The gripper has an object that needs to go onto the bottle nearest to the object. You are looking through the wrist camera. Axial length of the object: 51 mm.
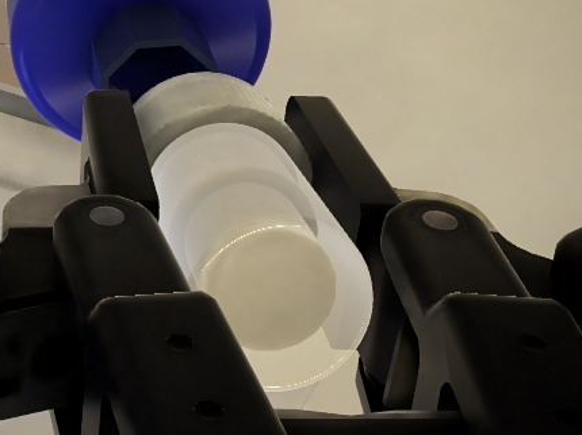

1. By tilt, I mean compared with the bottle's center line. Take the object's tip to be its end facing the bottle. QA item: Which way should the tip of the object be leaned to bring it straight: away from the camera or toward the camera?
The tip should be leaned 13° toward the camera.

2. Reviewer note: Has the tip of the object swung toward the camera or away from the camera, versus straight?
The tip has swung 13° away from the camera.

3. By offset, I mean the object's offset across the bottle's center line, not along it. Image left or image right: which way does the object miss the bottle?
Image right
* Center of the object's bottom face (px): (200,156)
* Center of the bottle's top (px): (159,92)
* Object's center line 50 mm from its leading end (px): (278,305)
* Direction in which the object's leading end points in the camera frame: [-0.06, -0.24, 0.97]
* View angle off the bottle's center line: 31 deg
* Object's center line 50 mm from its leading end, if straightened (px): (285,388)
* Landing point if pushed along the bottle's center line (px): (175,87)
